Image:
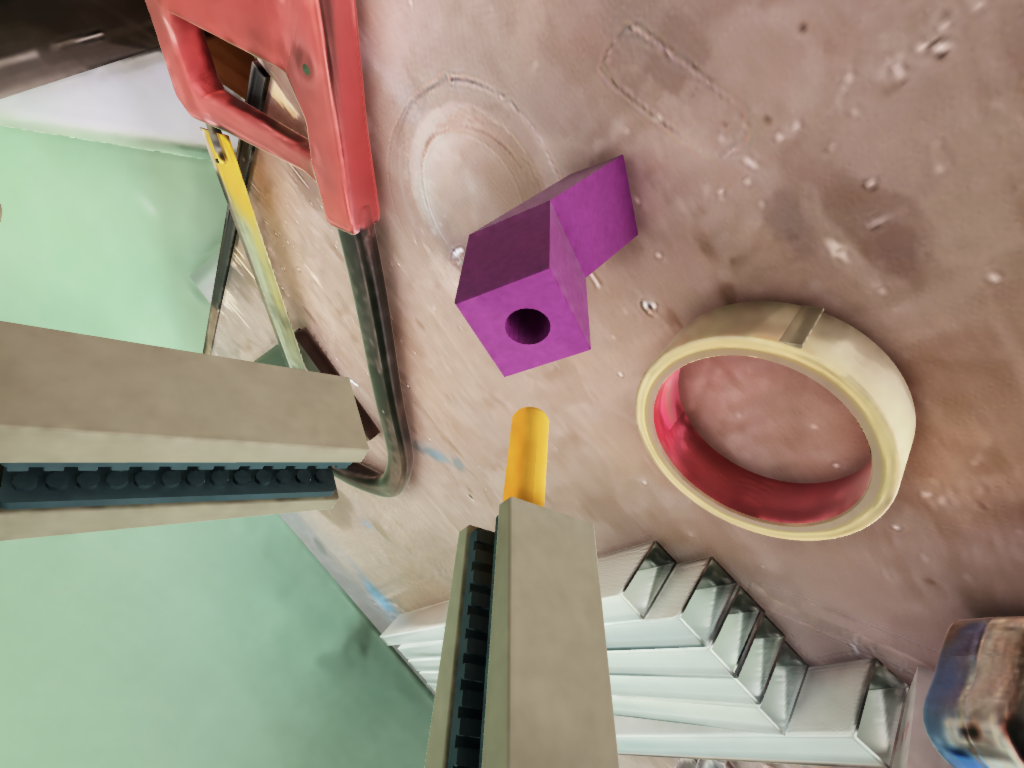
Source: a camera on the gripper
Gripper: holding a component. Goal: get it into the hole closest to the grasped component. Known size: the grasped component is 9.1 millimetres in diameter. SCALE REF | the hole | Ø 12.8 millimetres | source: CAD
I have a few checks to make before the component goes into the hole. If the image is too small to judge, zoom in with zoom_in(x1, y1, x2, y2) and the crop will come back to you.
zoom_in(380, 300, 680, 600)
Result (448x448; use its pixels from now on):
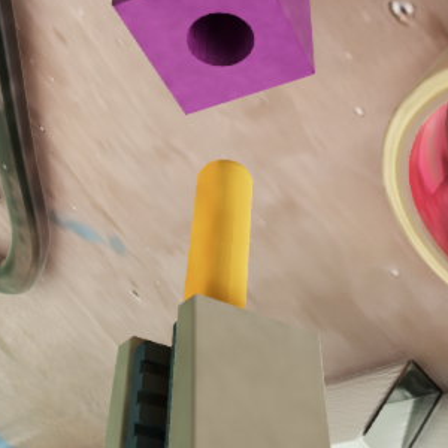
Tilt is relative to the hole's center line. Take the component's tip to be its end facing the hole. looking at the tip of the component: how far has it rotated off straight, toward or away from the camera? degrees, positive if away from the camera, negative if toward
-5°
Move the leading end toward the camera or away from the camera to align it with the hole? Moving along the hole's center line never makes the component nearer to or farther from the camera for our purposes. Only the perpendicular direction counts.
Toward
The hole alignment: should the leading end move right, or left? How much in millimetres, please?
Left, 2.0 mm
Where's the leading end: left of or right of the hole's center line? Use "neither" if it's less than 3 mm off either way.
neither
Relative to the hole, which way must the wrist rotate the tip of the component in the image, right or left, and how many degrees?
Left, 2 degrees
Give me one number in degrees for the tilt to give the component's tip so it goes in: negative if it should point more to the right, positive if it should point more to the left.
+2°
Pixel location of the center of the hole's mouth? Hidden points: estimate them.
x=220, y=40
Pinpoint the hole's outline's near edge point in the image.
x=221, y=12
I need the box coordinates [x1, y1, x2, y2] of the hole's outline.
[186, 12, 254, 66]
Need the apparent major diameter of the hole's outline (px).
68 px
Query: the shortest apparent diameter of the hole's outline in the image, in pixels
54 px
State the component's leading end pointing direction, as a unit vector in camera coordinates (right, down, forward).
[0.09, -0.76, 0.65]
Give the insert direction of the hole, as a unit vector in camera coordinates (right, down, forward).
[0.05, -0.70, 0.71]
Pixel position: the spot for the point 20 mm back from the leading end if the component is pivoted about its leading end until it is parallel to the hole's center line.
x=221, y=267
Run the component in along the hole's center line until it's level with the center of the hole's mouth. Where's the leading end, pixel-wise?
x=230, y=53
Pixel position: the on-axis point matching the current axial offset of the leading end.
x=214, y=154
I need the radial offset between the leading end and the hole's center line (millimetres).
3.6 mm
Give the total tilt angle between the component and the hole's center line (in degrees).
5 deg
